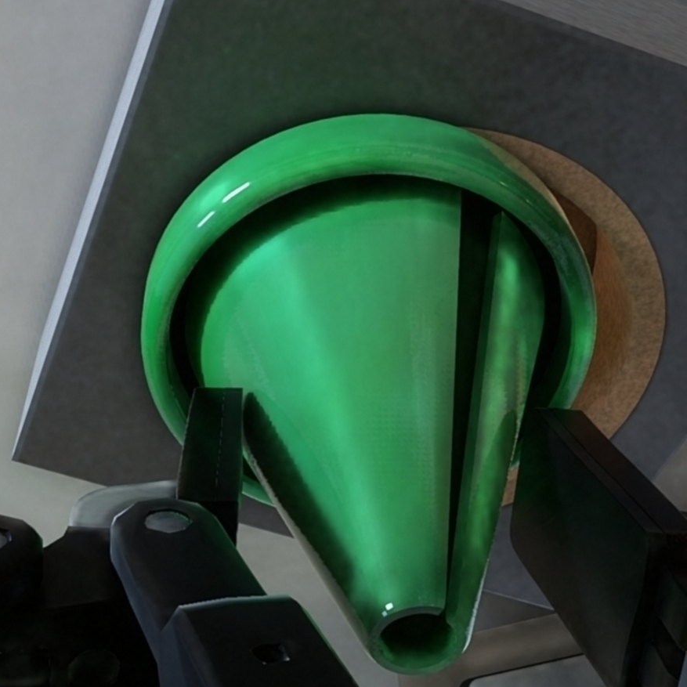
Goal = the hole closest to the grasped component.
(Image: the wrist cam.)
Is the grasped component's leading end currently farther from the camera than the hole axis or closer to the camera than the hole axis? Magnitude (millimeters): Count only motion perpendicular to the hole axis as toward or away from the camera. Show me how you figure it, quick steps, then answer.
Leading end at (360, 316), hole at (411, 348)
Gap along the axis ≈ 2.1 mm
Pushed straight in, it lands at (359, 308)
Its miss has a component of 46.7 px closer to the camera
Scale that way ≈ 4.93 px/mm
Offset = 46.7 / 4.93 = 9.5 mm
Answer: closer, 9.5 mm
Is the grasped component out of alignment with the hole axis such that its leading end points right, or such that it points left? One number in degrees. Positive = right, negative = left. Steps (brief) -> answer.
Leading end at (360, 316)
50 mm back along its center line: (397, 527)
If it were straight, that would be at (387, 540)
The difference has a component of 11.3 px right
At about 7.96 px/mm, that's 11.3 / 7.96 = 1.4 mm
Its back end leans asin(1.4 / 50) = 2° that way, so its leading end points left
Answer: -2
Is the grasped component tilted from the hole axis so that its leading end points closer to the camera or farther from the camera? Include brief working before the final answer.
If it were straight, the grasped component would be seen about 35° from end-on
It's seen about 33° from end-on
Its back end leans 35 - 33 = 2° closer to the camera, so its leading end points farther from the camera
Answer: farther
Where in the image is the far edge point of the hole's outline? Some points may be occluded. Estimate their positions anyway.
(431, 502)
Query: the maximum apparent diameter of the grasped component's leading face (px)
440 px
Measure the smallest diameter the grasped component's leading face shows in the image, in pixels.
366 px
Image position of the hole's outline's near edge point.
(385, 160)
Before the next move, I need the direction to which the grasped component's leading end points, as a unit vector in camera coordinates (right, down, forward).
[0.03, -0.55, 0.84]
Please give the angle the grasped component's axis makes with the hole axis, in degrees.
3°
